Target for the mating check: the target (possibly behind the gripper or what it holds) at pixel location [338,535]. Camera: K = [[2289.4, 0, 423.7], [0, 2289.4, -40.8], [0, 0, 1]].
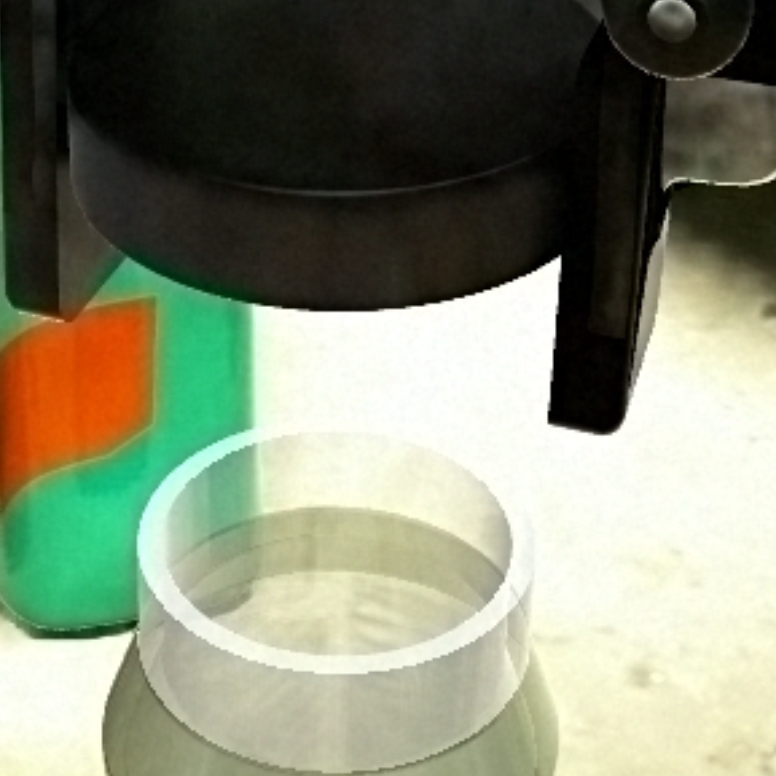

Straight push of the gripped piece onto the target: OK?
No. Shift the gripped piece 0.6 mm right and 2.7 mm to the far side. Then guide it straight on.
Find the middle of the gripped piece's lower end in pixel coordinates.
(344, 159)
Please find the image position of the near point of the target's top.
(333, 675)
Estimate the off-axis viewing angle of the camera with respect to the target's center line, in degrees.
52°
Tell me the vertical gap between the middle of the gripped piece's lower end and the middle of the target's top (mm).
44.9 mm
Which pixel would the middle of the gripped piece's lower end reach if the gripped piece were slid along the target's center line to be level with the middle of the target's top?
(331, 552)
